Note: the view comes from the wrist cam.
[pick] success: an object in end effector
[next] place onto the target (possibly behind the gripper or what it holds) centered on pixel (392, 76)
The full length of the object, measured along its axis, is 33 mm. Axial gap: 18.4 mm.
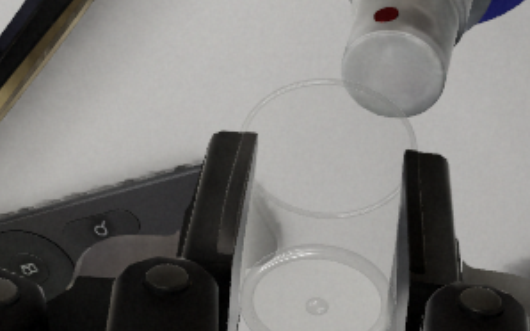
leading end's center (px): (327,149)
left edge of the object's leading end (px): (239,132)
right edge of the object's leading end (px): (415,165)
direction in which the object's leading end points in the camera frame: [0.04, -0.55, 0.83]
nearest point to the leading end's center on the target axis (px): (374,146)
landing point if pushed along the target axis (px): (349,80)

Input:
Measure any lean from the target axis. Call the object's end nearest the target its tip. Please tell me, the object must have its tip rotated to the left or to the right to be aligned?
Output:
To the right.

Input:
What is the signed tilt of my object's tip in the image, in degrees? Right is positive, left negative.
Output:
-8.4°

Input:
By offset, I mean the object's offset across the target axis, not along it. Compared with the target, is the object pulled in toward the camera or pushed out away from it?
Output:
Pushed out

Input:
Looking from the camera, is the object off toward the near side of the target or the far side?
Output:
Far side
